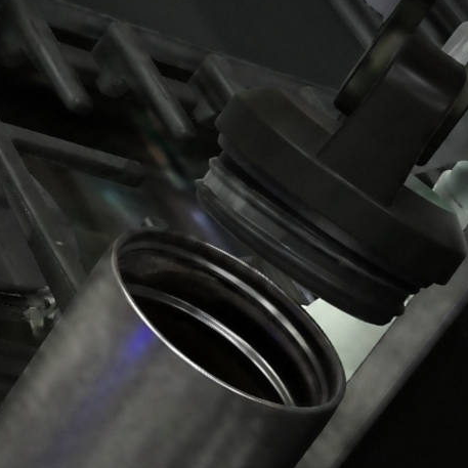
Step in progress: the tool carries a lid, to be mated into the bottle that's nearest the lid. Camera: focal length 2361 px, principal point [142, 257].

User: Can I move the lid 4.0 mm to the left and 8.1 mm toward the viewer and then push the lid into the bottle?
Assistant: Not yet. Tilt the lid's top 16 deg toward the viewer, pivoting on its lower end. Then make that move, and push it straight in.
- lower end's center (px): [288, 261]
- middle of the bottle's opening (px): [229, 317]
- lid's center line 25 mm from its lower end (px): [342, 185]
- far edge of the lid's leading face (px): [295, 251]
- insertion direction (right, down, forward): [-0.51, 0.75, 0.41]
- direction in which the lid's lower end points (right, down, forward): [-0.56, 0.81, 0.15]
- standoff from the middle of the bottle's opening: 19.5 mm
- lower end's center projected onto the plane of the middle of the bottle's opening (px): [249, 316]
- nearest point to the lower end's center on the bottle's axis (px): [269, 262]
